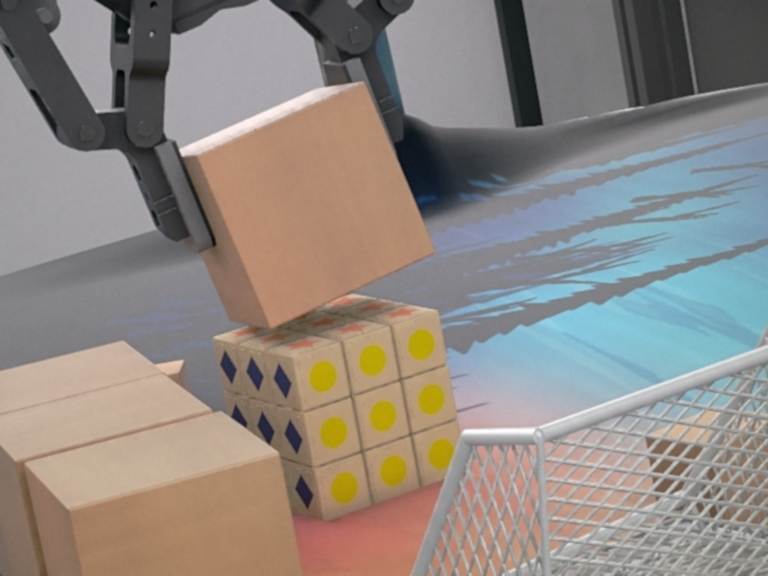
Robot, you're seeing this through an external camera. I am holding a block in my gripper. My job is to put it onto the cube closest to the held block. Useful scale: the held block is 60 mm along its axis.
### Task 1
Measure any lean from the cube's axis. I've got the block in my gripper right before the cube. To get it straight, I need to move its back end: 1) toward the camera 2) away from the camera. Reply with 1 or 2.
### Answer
1
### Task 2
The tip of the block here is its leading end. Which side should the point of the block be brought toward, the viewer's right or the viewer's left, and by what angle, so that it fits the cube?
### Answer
The viewer's left, 12°
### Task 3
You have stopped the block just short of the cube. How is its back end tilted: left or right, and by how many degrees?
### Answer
Left, 12°
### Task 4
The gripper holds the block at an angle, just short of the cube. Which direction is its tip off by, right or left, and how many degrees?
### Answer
Right, 12 degrees
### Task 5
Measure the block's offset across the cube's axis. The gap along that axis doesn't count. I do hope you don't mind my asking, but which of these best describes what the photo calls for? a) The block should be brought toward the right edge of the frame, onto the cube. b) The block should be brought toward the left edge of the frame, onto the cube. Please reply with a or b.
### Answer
b
